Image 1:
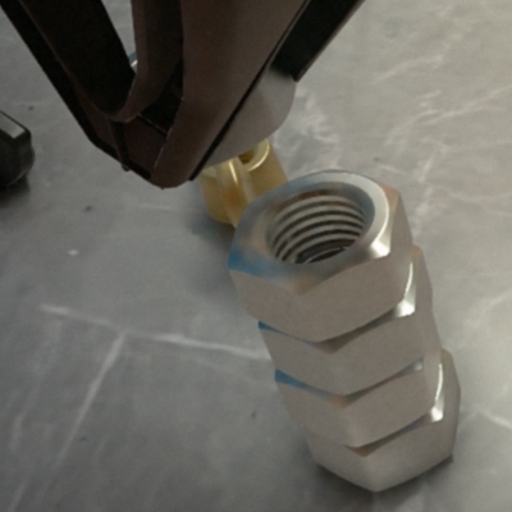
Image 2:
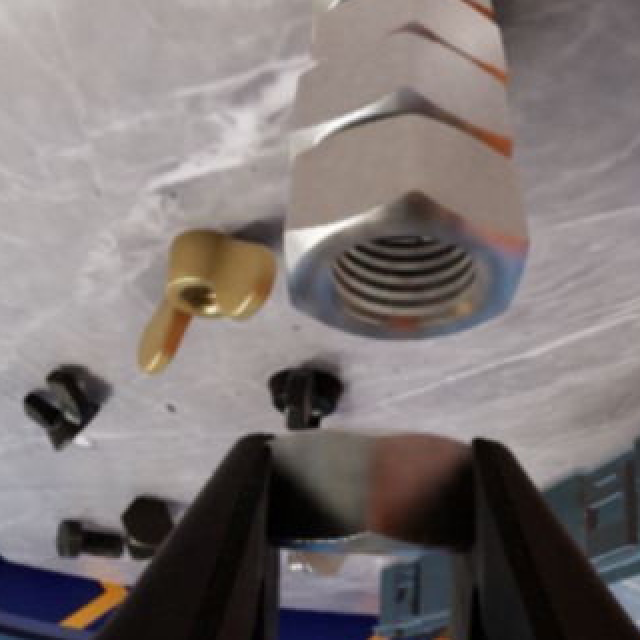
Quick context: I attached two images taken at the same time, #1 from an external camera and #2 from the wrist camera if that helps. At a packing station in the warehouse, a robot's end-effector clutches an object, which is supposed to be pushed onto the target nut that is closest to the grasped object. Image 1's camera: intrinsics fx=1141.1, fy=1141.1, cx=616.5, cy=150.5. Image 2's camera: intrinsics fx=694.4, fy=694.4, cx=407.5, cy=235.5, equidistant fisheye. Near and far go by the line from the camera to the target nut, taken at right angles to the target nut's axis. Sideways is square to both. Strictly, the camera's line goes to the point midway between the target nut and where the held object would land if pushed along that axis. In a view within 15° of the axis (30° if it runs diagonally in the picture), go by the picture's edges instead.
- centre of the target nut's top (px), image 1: (315, 221)
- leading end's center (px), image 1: (216, 127)
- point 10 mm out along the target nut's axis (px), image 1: (297, 168)
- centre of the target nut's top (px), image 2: (402, 288)
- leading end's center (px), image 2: (372, 447)
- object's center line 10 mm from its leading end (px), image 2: (369, 536)
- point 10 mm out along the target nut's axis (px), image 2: (402, 379)
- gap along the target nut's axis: 10.5 mm
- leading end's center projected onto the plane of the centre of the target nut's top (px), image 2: (374, 365)
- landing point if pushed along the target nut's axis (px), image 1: (237, 181)
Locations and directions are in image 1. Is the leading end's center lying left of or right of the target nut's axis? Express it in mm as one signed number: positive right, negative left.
-8.5
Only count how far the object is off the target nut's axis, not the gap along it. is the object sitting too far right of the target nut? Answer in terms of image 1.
no
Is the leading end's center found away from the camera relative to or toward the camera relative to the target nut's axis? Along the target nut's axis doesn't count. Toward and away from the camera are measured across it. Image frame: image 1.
away
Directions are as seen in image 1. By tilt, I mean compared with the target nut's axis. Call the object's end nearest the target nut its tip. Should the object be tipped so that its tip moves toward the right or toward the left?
Its tip should move toward the left.
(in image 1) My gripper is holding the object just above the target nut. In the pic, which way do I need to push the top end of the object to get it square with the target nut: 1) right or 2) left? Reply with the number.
1
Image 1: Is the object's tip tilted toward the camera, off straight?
Yes.
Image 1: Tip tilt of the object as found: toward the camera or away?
As found, the tip is tilted 8° toward the camera.
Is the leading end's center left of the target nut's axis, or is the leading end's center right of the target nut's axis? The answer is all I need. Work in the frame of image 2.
left
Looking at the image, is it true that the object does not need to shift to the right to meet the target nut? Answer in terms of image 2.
No
